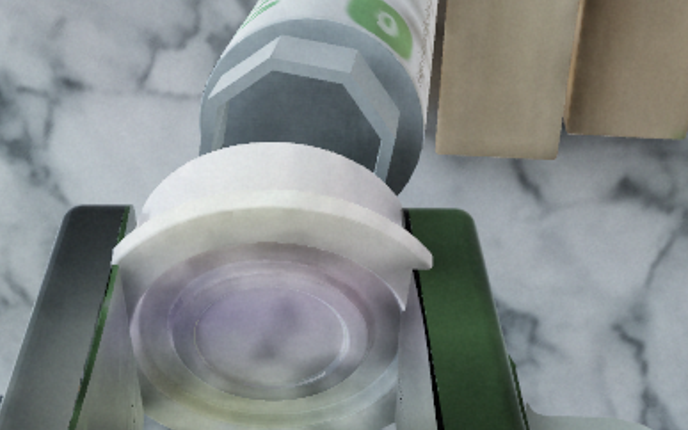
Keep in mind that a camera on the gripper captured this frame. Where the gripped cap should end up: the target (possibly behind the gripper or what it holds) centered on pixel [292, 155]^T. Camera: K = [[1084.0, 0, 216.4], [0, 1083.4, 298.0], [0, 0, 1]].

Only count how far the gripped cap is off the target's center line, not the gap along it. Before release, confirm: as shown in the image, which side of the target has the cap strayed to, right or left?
Right
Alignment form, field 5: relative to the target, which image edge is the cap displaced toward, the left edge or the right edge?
Right edge
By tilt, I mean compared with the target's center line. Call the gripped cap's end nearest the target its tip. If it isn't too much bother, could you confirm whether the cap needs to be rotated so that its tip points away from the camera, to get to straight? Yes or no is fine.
Yes
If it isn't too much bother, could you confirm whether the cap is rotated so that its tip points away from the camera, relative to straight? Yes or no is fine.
No
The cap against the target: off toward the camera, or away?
away
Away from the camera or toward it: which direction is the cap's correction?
Toward the camera.
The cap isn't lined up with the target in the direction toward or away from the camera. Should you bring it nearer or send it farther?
Nearer
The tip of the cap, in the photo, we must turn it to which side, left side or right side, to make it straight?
right
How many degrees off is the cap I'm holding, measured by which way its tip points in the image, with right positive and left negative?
-12.3°
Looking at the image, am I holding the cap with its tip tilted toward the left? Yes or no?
Yes
